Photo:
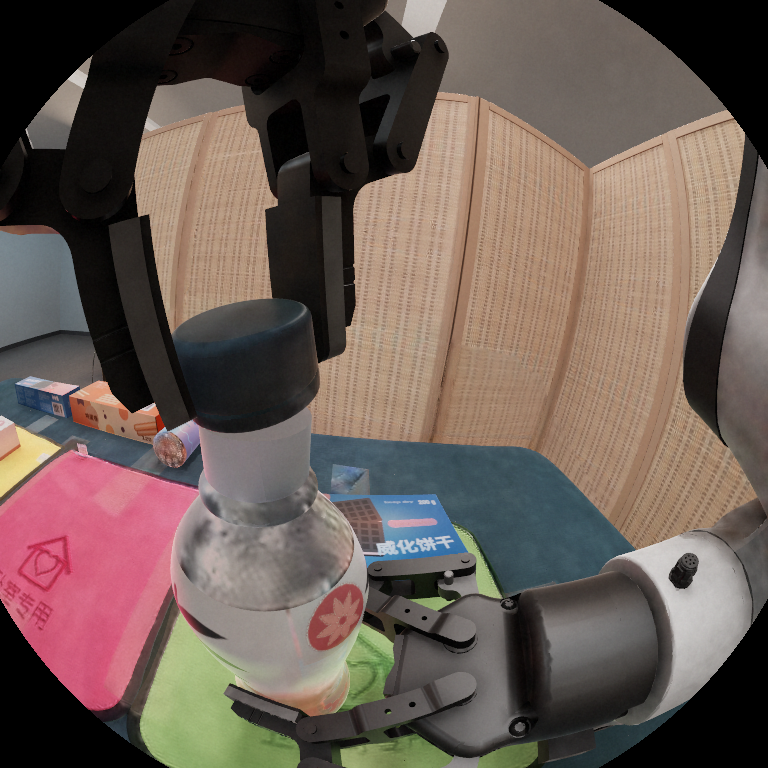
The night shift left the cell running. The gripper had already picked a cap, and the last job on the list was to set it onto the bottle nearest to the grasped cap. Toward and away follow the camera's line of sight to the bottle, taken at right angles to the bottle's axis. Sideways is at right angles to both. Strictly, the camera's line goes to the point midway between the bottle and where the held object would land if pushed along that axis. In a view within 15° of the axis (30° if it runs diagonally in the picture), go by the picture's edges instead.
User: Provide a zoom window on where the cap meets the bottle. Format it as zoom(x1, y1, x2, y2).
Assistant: zoom(140, 310, 350, 520)
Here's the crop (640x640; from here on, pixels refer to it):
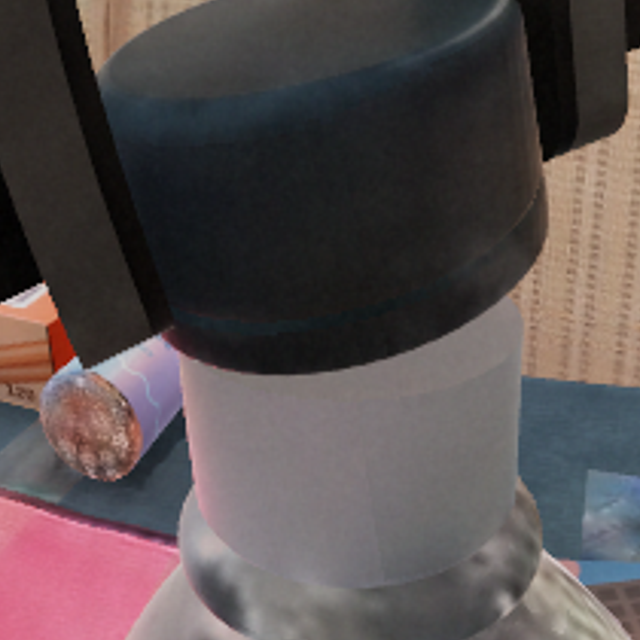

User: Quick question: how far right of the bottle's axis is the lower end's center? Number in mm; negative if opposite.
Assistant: 0

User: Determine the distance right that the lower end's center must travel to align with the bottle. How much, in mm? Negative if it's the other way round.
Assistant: 0

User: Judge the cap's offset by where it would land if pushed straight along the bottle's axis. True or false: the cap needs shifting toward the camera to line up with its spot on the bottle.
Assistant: True

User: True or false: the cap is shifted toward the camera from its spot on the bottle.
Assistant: False

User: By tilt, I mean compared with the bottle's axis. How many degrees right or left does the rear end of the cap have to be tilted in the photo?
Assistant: 13° right.

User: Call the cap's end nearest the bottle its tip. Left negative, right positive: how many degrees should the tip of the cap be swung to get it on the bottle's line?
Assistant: -13°

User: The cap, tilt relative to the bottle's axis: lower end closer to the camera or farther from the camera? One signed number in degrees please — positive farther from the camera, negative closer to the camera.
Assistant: 10

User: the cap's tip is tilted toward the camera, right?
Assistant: no

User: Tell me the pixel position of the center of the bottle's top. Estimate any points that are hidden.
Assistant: (349, 313)

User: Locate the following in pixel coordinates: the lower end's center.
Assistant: (343, 245)

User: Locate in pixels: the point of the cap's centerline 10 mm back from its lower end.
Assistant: (317, 123)

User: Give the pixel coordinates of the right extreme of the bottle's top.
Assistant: (522, 313)

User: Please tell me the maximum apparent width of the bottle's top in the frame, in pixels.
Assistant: 345

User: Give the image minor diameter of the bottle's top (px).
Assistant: 150

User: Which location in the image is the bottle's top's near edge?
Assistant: (352, 401)

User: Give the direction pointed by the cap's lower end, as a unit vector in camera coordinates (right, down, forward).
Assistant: [-0.01, 0.86, 0.51]

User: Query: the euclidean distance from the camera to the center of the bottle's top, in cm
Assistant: 7.2 cm

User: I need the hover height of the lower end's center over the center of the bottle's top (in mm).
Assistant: 5

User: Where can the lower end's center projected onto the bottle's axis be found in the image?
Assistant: (349, 252)

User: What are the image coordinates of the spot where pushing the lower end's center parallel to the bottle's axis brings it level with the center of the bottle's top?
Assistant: (343, 305)
